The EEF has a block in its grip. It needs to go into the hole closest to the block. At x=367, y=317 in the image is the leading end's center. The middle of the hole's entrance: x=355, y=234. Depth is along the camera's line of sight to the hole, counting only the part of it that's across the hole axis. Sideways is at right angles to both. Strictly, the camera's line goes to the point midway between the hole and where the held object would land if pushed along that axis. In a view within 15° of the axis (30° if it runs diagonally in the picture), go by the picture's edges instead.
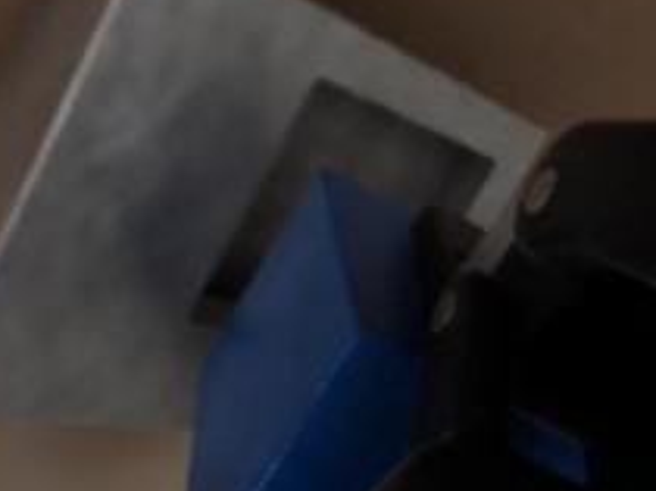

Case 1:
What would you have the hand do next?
Swing the block's back end 14° to the right and 17° further from the camera, pivoting on its leading end. Shift the block 9 mm to the right and 6 mm nearer to the camera. Then push it straight in.

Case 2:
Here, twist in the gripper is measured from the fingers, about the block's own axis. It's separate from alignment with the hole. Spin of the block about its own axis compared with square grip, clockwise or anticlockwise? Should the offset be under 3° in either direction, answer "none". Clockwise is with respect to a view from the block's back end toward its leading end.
none

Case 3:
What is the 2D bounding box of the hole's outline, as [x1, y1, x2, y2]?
[184, 74, 498, 355]

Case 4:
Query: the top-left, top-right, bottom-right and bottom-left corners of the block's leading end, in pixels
x=319, y=162, x=534, y=266, x=406, y=444, x=197, y=369

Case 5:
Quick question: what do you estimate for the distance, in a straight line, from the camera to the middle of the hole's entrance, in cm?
14.4 cm

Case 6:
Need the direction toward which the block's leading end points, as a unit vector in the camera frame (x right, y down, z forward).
[-0.14, -0.37, 0.92]

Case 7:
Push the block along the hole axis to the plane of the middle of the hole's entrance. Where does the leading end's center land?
x=336, y=281

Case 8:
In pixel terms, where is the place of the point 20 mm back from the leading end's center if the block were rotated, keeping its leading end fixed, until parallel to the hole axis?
x=423, y=385
